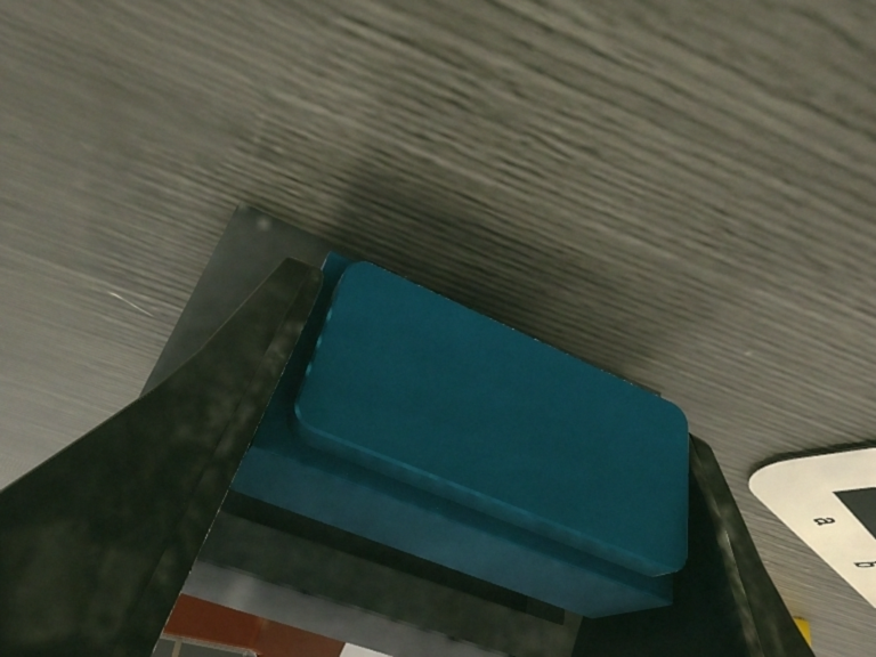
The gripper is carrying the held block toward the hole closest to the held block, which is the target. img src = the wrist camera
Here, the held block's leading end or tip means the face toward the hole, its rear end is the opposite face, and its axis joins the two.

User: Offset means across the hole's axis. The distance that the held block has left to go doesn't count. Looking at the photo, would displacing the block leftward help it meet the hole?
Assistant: No
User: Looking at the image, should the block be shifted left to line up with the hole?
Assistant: No
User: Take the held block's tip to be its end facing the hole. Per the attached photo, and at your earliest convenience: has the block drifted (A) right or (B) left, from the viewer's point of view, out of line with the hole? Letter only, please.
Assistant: B
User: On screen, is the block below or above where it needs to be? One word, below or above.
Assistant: below
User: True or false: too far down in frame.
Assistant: True
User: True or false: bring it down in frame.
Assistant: False
